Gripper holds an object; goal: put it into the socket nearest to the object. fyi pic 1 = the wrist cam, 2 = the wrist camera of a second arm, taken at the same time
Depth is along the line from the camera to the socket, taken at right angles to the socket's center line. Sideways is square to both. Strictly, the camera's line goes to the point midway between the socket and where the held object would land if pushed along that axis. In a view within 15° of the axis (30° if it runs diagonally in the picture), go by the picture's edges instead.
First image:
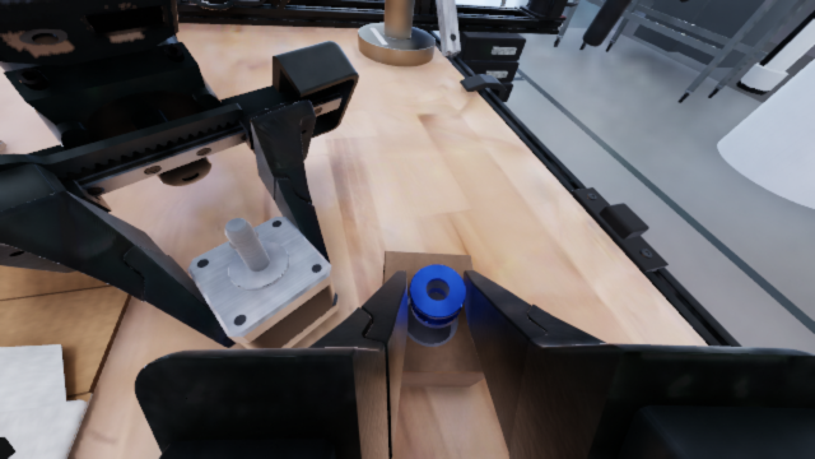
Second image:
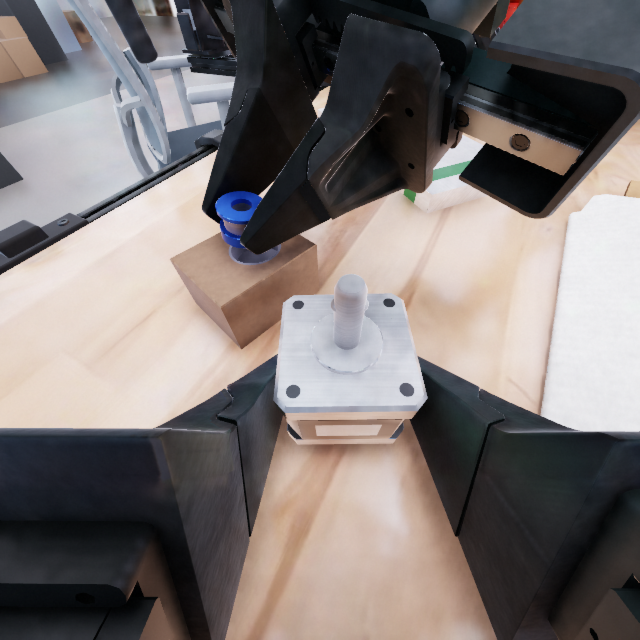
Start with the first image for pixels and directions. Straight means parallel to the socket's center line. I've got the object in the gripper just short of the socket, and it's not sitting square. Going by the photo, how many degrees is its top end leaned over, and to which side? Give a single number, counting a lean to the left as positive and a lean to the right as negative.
5.4°

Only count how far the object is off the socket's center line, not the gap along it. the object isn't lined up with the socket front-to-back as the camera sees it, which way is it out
back, away from the camera

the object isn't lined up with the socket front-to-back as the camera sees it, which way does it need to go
forward, toward the camera

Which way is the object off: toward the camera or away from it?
Away from the camera, 2.6 mm.

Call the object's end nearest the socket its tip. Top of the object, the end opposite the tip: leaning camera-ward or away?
Camera-ward
